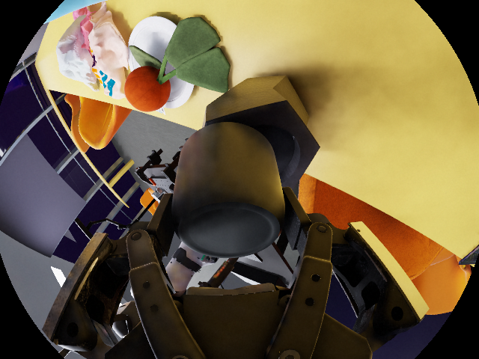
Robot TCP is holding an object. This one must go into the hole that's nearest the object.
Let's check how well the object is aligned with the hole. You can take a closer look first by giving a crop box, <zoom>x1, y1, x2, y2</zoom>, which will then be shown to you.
<zoom>100, 90, 350, 340</zoom>
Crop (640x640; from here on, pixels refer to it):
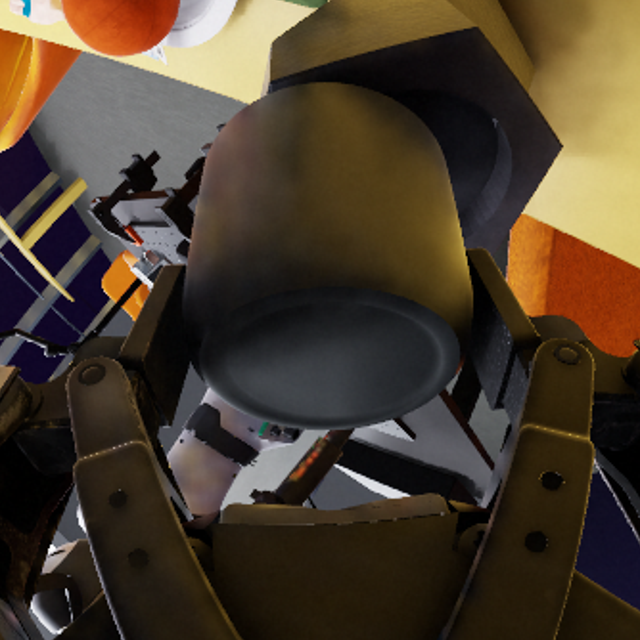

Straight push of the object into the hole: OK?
No. Swing the object's rear end 2.3 deg to the right and 7.0 deg further from the camera, pivoting on its leading end. Move the object 27.4 mm to the right and 13.1 mm further from the camera. Then push it straight in.
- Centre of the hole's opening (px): (406,189)
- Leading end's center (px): (326,196)
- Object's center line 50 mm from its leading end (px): (331,312)
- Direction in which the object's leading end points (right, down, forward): [-0.08, -0.62, 0.78]
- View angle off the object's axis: 33.8 deg
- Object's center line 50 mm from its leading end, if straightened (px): (345,325)
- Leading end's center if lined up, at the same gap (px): (412,204)
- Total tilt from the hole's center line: 7.4 deg
